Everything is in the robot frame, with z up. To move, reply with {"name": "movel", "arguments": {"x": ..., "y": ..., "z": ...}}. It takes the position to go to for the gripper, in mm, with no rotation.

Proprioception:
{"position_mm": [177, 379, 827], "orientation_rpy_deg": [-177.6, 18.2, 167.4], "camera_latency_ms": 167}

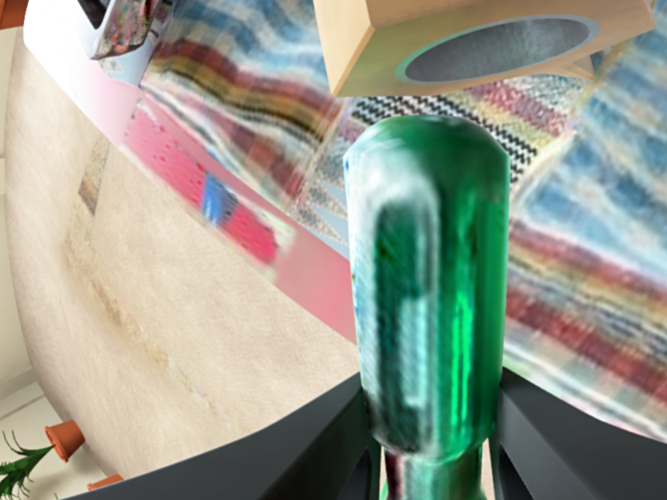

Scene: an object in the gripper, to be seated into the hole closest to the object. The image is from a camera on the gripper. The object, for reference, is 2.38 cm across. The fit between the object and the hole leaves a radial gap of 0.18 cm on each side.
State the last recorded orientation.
[-177.6, 18.2, 167.4]
